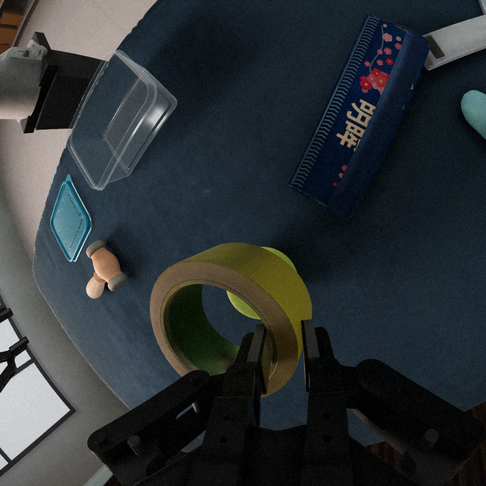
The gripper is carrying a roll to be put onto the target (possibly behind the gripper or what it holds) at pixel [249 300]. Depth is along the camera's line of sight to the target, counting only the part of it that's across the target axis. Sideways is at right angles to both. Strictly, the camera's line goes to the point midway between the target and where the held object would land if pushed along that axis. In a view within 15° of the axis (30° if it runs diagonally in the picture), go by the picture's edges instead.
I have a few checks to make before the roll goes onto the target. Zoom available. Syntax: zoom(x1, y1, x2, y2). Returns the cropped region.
zoom(110, 200, 320, 410)
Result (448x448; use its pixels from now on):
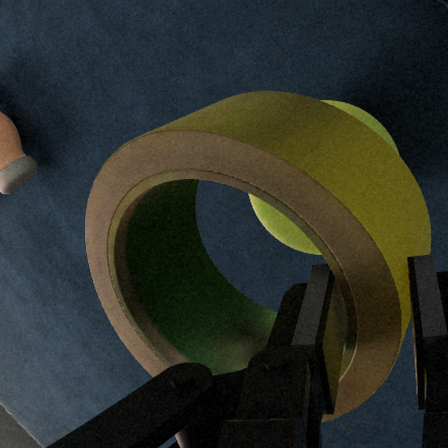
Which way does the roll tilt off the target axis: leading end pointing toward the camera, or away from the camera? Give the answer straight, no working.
Away
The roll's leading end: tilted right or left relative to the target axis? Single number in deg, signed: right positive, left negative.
4
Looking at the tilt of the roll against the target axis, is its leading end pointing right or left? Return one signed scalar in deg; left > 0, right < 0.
-4
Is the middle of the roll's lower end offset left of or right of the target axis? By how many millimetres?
Left, 0.2 mm
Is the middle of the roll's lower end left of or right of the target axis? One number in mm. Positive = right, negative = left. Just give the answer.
-0.2
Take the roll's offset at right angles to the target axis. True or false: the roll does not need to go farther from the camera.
True
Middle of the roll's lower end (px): (285, 231)
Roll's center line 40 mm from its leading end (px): (233, 287)
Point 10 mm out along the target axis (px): (287, 229)
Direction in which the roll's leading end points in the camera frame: [0.39, -0.20, 0.90]
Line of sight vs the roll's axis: 35°
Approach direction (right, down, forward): [0.37, -0.30, 0.88]
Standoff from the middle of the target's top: 7.6 mm
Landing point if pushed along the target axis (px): (293, 220)
